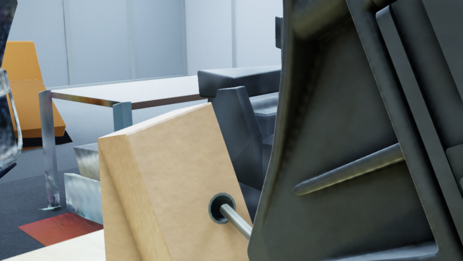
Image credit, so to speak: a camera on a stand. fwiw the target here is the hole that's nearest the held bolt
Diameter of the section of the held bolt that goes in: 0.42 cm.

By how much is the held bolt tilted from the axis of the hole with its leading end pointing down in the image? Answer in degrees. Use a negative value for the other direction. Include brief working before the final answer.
Leading end at (223, 207)
20 mm back along its center line: (246, 230)
If it were straight, that would be at (250, 211)
The difference has a component of 19.1 px down in the image
At about 2.88 px/mm, that's 19.1 / 2.88 = 6.6 mm
Its back end leans asin(6.6 / 20) = 19° that way, so its leading end points up in the image
Final answer: -19
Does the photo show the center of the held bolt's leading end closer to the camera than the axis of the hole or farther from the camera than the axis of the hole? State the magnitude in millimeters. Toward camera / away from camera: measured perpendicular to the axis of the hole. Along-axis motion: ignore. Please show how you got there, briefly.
Leading end at (223, 207), hole at (222, 208)
Gap along the axis ≈ 1.1 mm
Pushed straight in, it lands at (222, 207)
Its miss has a component of 0.2 px closer to the camera
Scale that way ≈ 2.26 px/mm
Offset = 0.2 / 2.26 = 0.1 mm
Final answer: closer, 0.1 mm
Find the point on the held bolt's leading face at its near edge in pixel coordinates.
(218, 207)
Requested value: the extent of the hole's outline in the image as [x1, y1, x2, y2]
[210, 195, 233, 221]
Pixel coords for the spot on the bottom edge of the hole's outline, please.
(220, 221)
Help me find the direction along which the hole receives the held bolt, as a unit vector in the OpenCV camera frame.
[-0.49, 0.06, 0.87]
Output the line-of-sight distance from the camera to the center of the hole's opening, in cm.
20.6 cm
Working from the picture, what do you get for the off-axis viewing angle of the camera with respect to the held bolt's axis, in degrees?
35°
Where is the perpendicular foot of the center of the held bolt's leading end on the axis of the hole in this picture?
(223, 208)
